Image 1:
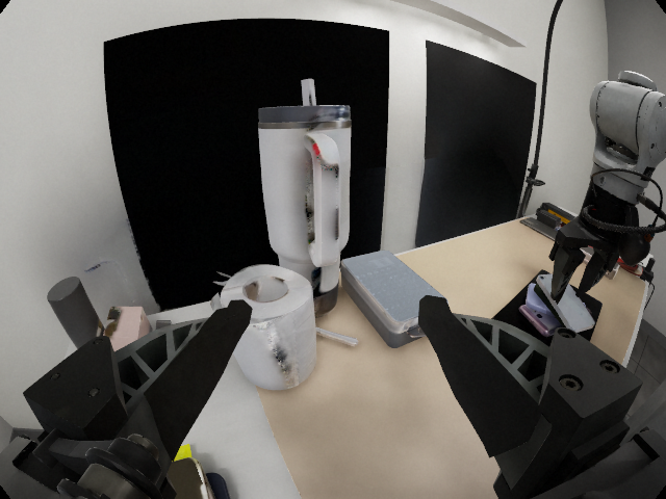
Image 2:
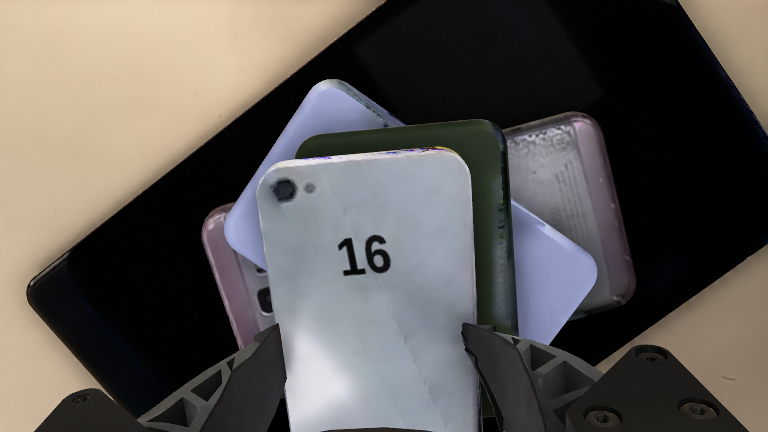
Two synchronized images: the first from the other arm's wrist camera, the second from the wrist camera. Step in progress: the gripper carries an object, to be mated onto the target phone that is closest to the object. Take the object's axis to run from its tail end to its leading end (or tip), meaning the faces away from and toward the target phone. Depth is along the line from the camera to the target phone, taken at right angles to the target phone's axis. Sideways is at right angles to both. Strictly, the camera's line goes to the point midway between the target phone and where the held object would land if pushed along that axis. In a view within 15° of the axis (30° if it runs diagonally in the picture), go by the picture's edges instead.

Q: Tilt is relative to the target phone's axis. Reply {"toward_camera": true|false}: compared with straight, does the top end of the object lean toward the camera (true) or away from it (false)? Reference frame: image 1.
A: {"toward_camera": true}
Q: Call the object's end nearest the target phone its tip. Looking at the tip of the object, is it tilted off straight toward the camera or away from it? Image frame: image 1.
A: Away
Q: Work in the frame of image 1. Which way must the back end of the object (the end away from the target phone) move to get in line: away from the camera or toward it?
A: Away from the camera
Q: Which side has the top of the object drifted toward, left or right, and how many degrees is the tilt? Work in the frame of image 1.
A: Right, 5°
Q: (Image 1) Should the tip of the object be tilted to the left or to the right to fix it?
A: The tip should be tilted to the right.
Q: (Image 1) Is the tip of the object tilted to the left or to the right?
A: The tip is tilted to the left.
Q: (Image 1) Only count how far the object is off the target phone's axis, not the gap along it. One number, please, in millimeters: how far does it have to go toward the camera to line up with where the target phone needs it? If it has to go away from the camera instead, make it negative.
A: -17.4 mm
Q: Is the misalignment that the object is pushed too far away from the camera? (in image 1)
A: No
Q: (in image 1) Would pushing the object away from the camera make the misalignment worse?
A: No
